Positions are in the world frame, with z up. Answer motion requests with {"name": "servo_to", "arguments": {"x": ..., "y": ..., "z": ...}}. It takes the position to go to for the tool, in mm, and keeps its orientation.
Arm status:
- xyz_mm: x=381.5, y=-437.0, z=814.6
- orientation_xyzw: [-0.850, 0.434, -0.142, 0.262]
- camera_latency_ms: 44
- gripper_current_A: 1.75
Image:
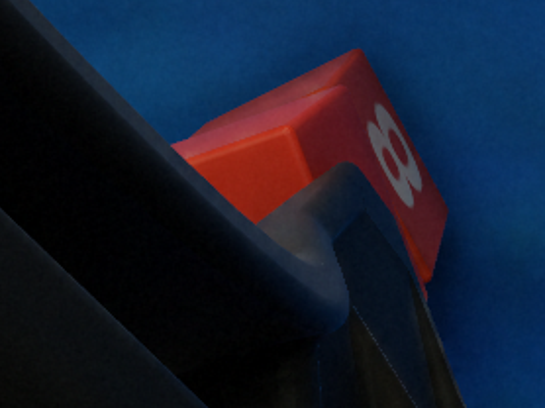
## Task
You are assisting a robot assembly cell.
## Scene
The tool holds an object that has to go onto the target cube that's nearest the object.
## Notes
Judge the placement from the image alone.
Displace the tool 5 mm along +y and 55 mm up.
{"name": "servo_to", "arguments": {"x": 381.5, "y": -432.0, "z": 869.6}}
